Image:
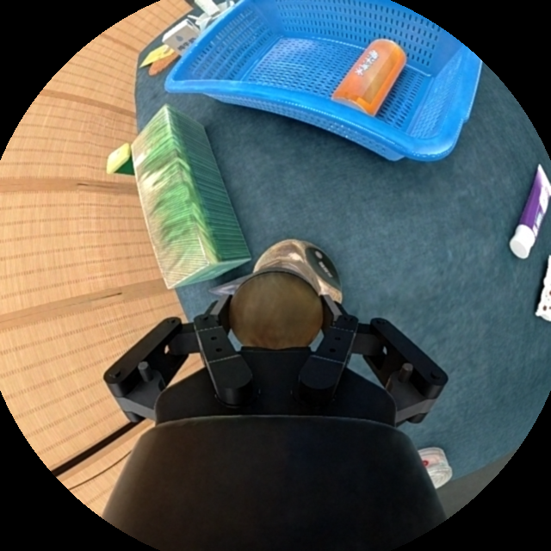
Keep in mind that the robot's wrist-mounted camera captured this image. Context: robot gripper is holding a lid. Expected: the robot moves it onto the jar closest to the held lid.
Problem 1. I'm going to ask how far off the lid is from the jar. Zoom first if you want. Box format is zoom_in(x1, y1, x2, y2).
zoom_in(200, 230, 350, 380)
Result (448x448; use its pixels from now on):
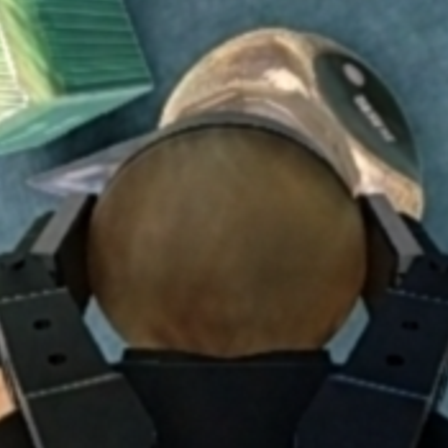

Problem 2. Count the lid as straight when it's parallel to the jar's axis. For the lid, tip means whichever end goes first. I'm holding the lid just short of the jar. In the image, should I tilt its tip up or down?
Down

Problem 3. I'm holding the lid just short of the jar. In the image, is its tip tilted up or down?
Up

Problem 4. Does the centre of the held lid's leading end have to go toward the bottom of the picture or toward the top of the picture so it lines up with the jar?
Up

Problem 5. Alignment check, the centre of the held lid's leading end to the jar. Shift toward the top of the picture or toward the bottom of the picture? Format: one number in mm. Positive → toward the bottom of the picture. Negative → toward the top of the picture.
-8

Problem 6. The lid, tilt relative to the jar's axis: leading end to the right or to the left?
Left

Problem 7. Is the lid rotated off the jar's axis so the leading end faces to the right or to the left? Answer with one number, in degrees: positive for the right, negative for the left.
-20
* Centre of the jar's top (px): [245, 196]
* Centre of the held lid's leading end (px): [226, 238]
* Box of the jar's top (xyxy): [149, 88, 352, 297]
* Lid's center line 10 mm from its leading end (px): [226, 253]
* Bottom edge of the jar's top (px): [244, 297]
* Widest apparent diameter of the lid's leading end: 255 px
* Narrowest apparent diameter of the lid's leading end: 237 px
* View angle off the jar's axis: 23°
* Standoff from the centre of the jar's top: 13 mm
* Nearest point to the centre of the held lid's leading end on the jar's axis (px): [228, 208]
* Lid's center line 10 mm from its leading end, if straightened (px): [212, 250]
